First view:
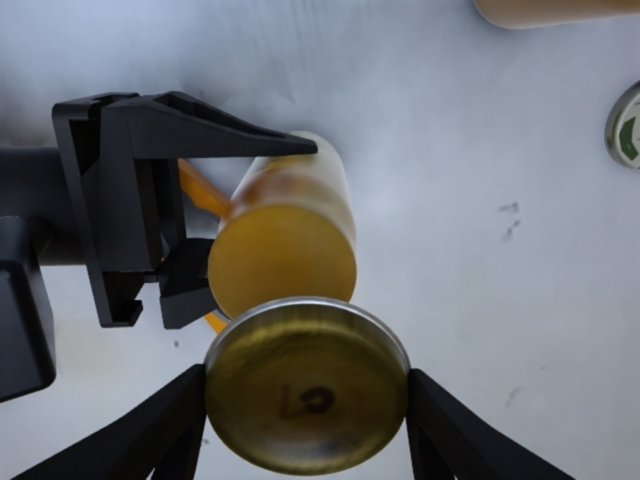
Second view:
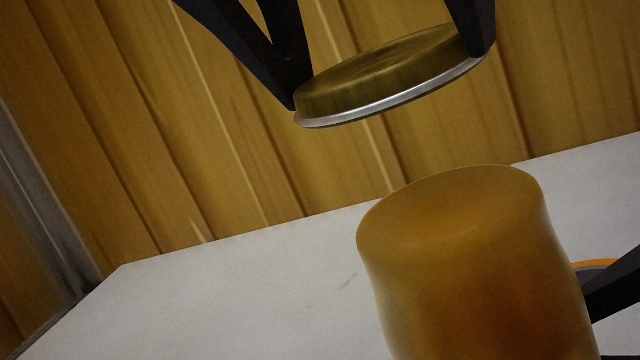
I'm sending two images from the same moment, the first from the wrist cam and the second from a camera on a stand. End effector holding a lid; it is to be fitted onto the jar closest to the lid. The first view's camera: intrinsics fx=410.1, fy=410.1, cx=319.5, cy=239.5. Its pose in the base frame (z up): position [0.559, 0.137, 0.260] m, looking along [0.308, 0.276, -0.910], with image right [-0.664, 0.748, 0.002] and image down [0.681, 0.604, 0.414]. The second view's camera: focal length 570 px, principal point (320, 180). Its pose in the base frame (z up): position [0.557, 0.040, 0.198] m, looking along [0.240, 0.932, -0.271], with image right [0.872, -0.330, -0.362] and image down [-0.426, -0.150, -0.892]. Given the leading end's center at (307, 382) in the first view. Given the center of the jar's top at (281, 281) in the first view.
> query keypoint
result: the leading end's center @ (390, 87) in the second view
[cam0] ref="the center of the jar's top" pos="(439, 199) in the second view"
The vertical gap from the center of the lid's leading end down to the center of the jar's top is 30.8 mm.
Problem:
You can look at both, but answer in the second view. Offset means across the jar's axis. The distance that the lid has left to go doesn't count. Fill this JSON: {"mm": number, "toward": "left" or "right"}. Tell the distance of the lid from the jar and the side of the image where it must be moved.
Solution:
{"mm": 2.6, "toward": "right"}
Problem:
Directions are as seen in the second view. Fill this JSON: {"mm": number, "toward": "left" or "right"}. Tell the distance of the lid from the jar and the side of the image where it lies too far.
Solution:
{"mm": 2.6, "toward": "left"}
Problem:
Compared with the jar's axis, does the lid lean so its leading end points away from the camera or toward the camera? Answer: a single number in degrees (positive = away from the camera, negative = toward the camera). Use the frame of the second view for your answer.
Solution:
1.1
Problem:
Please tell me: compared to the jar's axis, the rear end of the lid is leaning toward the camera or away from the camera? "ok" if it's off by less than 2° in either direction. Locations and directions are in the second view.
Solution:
ok
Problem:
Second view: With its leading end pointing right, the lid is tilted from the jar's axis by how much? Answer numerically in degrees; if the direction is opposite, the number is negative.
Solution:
1.2
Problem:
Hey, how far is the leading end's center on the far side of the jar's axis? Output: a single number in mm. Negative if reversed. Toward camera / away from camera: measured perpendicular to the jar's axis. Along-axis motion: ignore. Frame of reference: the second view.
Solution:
17.6
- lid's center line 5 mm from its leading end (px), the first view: (307, 395)
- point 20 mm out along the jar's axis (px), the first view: (275, 316)
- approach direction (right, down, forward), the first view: [0.00, -0.41, 0.91]
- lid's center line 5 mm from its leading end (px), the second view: (384, 71)
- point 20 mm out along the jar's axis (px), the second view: (416, 133)
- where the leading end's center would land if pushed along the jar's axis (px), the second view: (423, 182)
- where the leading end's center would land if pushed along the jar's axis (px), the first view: (309, 318)
